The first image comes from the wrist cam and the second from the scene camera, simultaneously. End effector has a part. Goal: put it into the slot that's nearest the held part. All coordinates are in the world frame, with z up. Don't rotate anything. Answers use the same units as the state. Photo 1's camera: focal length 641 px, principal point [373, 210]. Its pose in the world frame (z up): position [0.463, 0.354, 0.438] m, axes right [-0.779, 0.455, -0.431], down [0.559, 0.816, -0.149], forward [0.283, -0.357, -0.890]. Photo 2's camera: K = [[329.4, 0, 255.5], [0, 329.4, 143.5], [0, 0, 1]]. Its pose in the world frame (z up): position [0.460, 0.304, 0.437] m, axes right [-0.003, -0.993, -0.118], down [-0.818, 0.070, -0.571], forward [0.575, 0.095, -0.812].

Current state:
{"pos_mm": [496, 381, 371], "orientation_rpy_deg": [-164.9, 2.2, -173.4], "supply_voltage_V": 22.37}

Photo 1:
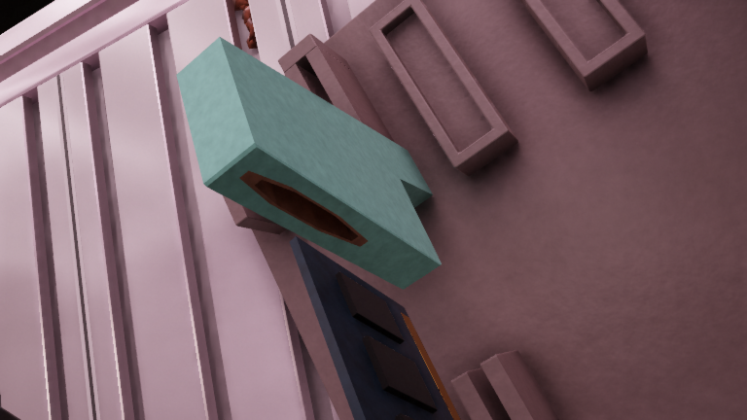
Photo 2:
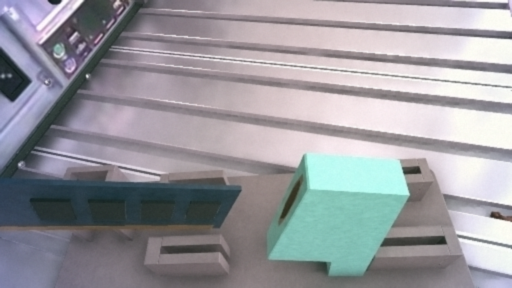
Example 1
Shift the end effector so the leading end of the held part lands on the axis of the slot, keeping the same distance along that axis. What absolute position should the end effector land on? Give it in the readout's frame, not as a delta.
[501, 382, 366]
